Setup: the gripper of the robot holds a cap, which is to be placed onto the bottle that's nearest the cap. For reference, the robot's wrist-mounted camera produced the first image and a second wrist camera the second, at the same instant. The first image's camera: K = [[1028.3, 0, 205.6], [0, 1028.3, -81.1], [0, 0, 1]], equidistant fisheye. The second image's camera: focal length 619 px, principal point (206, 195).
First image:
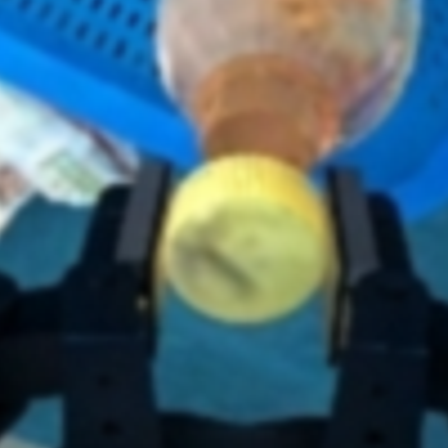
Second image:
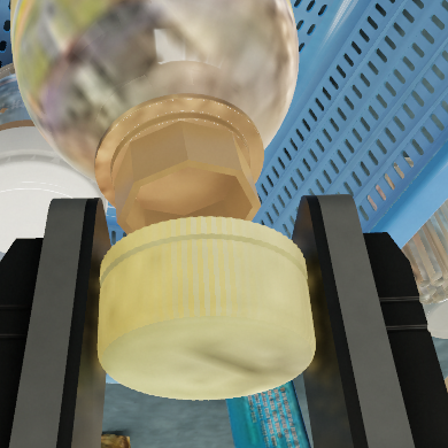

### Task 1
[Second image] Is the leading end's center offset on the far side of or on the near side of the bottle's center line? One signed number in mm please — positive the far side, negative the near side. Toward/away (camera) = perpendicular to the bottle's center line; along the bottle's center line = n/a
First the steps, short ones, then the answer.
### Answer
The second image: leading end at (203, 274), bottle at (190, 213)
The first image: leading end at (247, 222), bottle at (257, 152)
Let g be the gap along the axis, d the offset away from the second image's camera, and s the offset to the right in the second image
s ≈ 0.2 mm
In the second image it looks 9.2 mm out along the axis: 0.73 g + 0.68 d = 9.2
In the first image it looks 13.7 mm out along the axis: 0.61 g - 0.77 d + 0.19 s = 13.7
Solving: g = 16.8 mm, d = -4.5 mm
So: -4.5
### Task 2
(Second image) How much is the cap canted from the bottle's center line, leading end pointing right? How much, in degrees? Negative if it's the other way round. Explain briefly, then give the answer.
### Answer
Leading end at (203, 274)
10 mm back along its center line: (205, 336)
If it were straight, that would be at (214, 331)
The difference has a component of 9.9 px left
At about 7.22 px/mm, that's 9.9 / 7.22 = 1.4 mm
Its tail end leans asin(1.4 / 10) = 8° that way, so its leading end points right
So: +8
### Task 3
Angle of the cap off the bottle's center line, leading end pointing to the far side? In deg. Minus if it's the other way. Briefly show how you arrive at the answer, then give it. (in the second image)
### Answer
If it were straight, the cap would be seen about 53° from end-on
It's seen about 60° from end-on
Its tail end leans 60 - 53 = 7° to the far side, so its leading end points to the near side
So: -7
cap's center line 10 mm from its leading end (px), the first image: (246, 251)
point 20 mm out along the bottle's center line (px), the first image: (244, 215)
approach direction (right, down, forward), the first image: [0.17, -0.40, 0.90]
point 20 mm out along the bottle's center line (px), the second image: (208, 309)
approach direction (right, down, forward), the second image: [-0.15, -0.70, 0.70]
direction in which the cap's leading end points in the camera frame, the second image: [-0.03, -0.80, 0.60]
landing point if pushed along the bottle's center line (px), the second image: (188, 195)
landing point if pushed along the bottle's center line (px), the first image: (258, 170)
